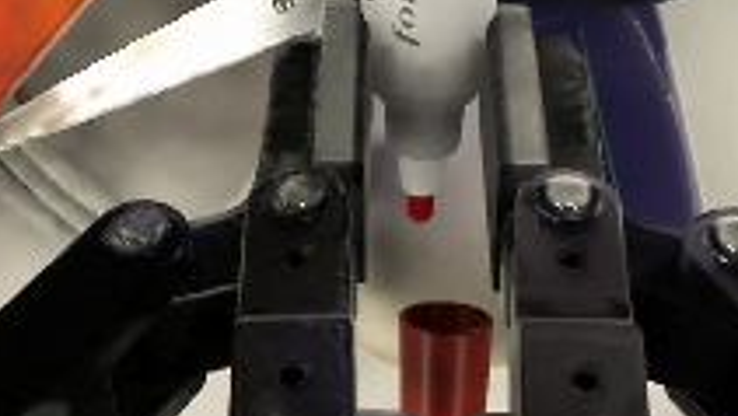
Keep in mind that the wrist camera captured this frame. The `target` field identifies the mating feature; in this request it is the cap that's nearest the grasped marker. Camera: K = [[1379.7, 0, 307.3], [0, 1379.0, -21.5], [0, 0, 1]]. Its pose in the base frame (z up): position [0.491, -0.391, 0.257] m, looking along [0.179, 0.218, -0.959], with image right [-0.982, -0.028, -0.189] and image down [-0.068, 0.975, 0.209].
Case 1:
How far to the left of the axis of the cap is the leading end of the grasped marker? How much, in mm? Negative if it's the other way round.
4.7
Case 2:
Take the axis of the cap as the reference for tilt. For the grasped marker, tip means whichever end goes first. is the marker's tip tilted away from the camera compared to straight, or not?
yes
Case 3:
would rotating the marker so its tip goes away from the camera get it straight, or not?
no
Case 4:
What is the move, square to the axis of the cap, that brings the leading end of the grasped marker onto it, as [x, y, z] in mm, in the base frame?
[-4.3, 0.3, -4.2]
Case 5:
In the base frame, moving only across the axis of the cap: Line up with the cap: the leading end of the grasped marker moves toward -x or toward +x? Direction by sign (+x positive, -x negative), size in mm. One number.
-4.3
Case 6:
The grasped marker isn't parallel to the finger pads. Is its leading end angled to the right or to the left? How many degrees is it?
left, 2°
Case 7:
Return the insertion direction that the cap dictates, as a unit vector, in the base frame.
[-0.02, 0.99, 0.10]
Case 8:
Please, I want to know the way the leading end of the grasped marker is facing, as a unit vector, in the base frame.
[0.02, 0.97, -0.23]
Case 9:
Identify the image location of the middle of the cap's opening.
(446, 316)
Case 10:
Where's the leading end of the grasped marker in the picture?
(419, 219)
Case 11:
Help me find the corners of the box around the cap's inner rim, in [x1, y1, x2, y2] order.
[406, 303, 486, 331]
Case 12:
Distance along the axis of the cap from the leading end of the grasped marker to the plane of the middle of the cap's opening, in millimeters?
16.5 mm
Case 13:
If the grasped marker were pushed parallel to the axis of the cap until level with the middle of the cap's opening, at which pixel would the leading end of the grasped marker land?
(415, 323)
